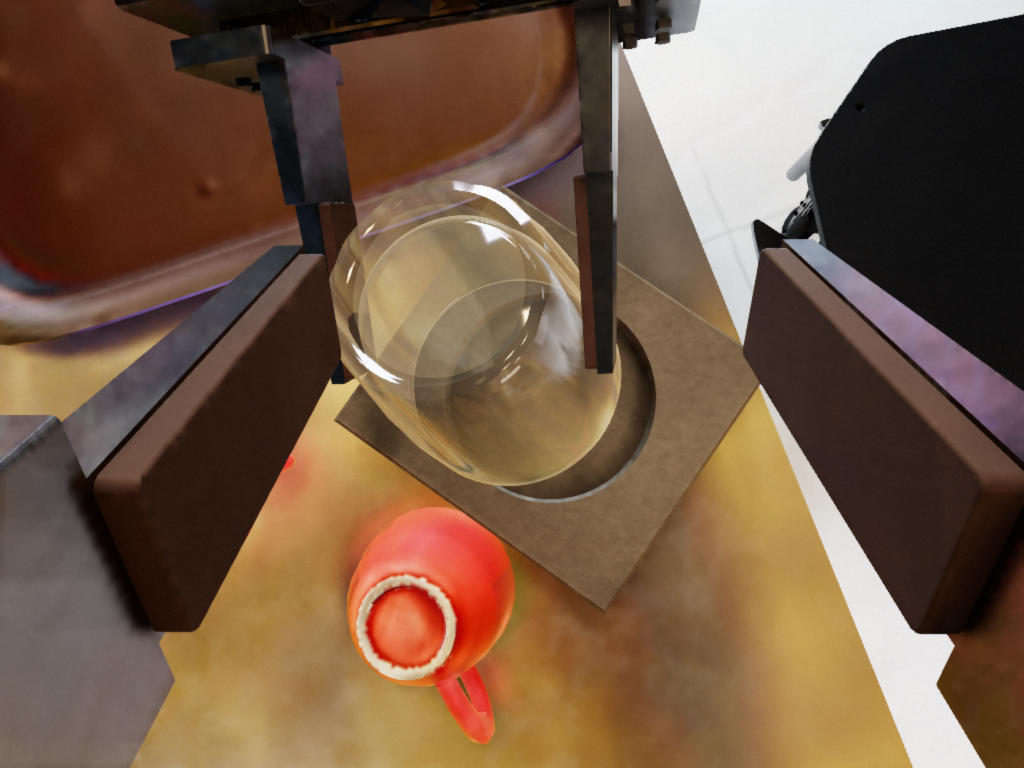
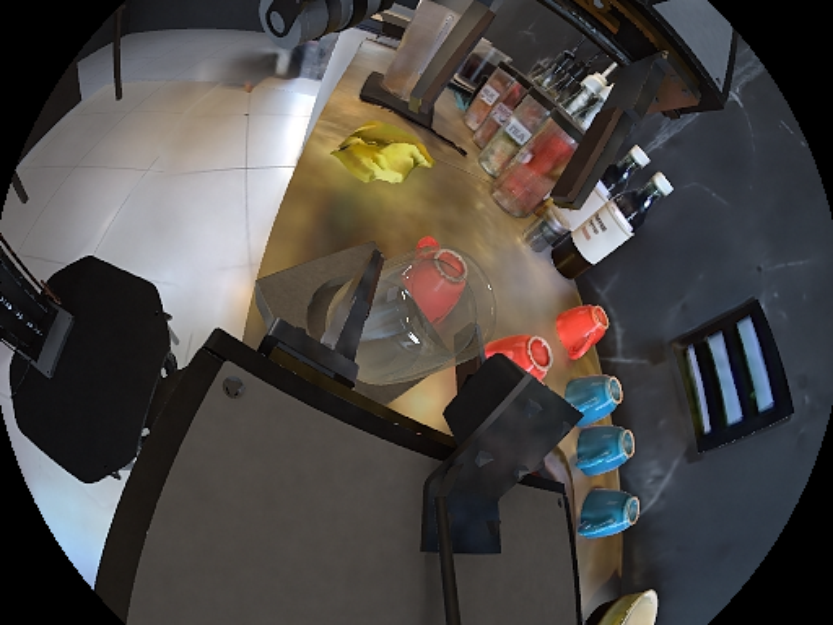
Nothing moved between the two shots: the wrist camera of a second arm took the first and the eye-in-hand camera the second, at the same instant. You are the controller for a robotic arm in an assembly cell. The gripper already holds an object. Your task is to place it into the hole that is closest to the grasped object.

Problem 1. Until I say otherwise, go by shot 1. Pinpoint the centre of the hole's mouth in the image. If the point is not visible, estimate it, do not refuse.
(550, 396)
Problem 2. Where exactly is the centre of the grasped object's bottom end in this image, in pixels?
(511, 377)
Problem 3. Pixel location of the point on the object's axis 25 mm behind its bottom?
(493, 355)
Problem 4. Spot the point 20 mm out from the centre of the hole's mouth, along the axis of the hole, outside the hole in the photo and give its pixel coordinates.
(551, 393)
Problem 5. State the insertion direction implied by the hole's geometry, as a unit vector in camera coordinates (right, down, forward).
[0.03, 0.08, 1.00]
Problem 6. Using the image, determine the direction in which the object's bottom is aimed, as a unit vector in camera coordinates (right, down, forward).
[0.22, 0.25, 0.94]
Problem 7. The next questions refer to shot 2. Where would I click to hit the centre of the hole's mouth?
(359, 320)
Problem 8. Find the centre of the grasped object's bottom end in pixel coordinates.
(379, 328)
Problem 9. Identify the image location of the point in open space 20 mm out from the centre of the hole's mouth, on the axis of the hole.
(367, 307)
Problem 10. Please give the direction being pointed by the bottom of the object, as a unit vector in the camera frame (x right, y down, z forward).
[-0.54, 0.21, 0.82]
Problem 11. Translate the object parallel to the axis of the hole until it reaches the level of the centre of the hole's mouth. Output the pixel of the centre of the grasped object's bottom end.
(373, 335)
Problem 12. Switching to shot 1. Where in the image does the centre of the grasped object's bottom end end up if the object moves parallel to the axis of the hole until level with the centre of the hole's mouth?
(512, 380)
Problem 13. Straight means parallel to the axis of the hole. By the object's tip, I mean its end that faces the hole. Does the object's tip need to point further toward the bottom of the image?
No
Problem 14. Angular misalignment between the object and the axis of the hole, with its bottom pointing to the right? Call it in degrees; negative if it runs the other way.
10.8
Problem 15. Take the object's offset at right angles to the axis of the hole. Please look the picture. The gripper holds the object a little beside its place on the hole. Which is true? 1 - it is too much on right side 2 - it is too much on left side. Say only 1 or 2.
2
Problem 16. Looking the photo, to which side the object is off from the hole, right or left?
Left
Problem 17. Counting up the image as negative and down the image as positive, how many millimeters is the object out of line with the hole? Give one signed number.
-6 mm
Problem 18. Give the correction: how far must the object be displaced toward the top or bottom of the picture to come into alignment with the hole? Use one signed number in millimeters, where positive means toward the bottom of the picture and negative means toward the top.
+6 mm
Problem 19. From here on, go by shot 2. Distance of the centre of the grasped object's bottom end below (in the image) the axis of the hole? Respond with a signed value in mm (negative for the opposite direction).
10
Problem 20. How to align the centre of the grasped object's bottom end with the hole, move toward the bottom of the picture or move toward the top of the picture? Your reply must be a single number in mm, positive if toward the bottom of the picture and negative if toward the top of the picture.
-10
